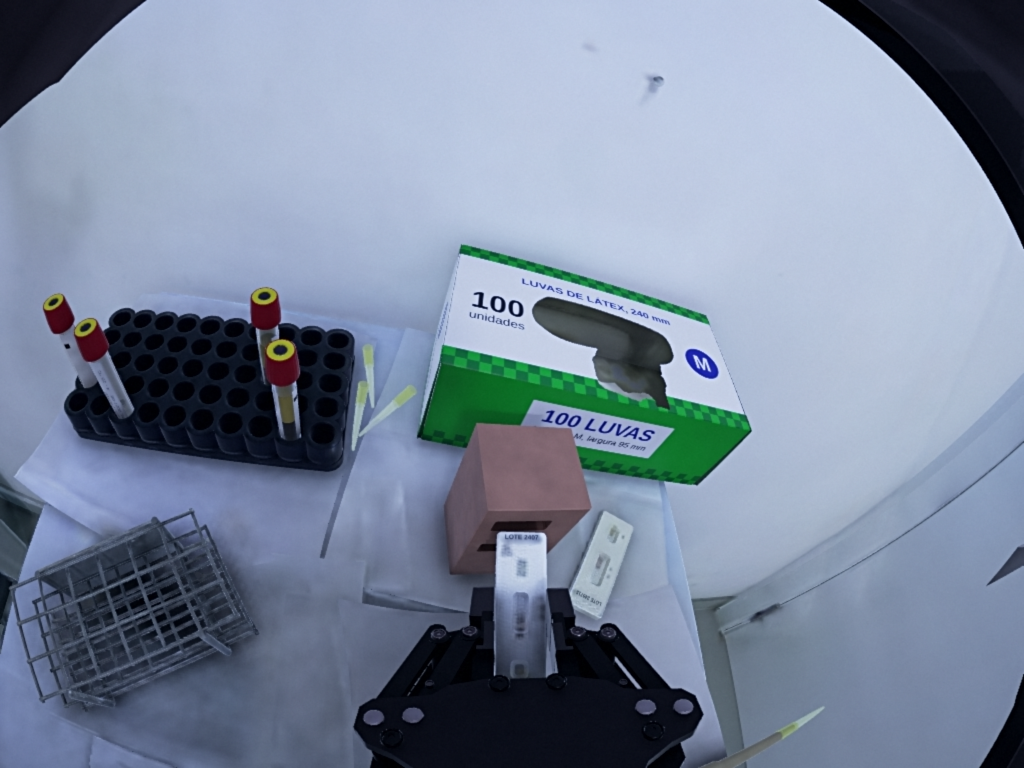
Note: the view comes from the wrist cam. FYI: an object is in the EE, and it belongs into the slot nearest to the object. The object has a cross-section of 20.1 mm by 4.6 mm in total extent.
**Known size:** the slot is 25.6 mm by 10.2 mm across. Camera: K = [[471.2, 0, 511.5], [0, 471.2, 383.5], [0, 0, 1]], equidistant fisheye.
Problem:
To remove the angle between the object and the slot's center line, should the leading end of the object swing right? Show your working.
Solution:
Leading end at x=521, y=533
50 mm back along its center line: x=519, y=653
If it were straight, that would be at x=541, y=651
The difference has a component of 22.2 px left
At about 2.68 px/mm, that's 22.2 / 2.68 = 8.3 mm
Its rear end leans asin(8.3 / 50) = 10° that way, so its leading end points right
Final answer: No
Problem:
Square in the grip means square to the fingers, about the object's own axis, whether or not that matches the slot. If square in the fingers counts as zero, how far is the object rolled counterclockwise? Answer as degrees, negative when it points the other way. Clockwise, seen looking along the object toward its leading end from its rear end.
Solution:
+1
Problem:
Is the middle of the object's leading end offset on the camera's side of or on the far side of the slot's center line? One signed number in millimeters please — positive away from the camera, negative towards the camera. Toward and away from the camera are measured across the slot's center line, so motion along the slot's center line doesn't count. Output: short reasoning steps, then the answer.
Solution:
Leading end at x=521, y=533, slot at x=521, y=525
Gap along the axis ≈ 5.4 mm
Pushed straight in, it lands at x=519, y=522
Its miss has a component of 4.2 px towards the camera
Scale that way ≈ 0.88 px/mm
Offset = 4.2 / 0.88 = 4.8 mm
Final answer: -4.8
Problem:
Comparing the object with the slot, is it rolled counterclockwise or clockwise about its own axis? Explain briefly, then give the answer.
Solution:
Across its leading end, its midline runs from x=497, y=532 to x=545, y=534
Matched to the slot, that would run from x=498, y=530 to x=544, y=536
So it's rolled about 16° counterclockwise
Final answer: Counterclockwise
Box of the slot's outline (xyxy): [489, 520, 553, 531]
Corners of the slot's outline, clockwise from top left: x=495, y=521, x=553, y=520, x=545, y=529, x=489, y=531
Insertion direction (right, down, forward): [-0.14, -0.76, 0.63]
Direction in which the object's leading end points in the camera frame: [0.02, -0.77, 0.63]
